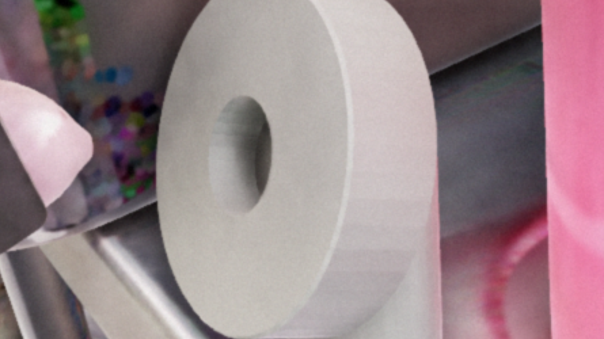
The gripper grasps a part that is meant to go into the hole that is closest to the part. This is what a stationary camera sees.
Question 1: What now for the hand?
Swing the part's back end 7° up in the image and 3° towards the camera, pivoting on its leading end. Then guide it straight in.
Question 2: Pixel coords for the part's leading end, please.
(91, 145)
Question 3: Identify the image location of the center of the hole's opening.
(238, 156)
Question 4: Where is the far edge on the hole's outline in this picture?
(208, 154)
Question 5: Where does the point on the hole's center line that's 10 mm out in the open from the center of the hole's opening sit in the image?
(188, 152)
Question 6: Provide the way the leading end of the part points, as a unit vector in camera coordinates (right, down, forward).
[0.89, -0.10, 0.45]
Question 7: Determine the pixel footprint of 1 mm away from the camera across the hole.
3.0
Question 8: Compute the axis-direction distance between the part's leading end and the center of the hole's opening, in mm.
28 mm
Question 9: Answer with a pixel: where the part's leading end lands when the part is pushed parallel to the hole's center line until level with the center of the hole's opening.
(237, 156)
